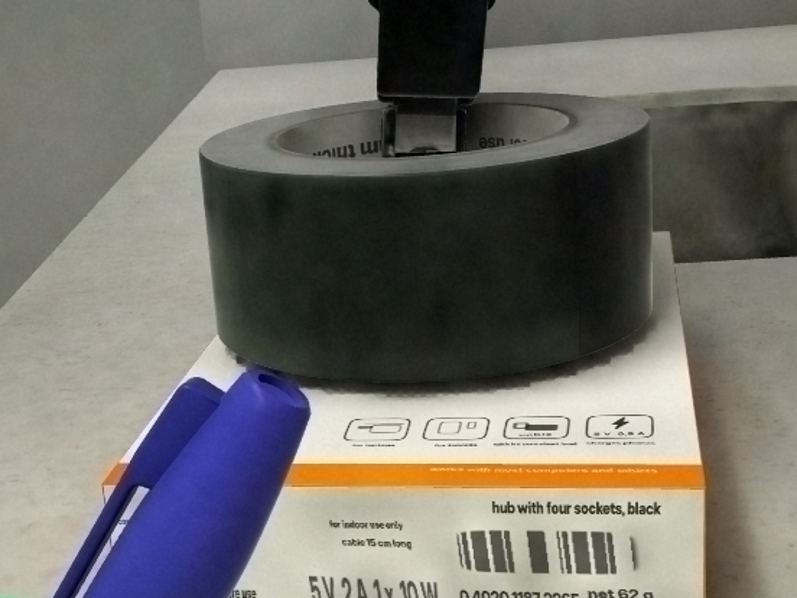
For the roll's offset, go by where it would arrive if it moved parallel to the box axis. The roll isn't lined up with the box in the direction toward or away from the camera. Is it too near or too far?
Too far
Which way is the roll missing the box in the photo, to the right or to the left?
It's missing it to the left.
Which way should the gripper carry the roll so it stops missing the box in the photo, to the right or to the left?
It should carry it to the right.
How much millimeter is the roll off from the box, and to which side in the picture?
2.0 mm to the left
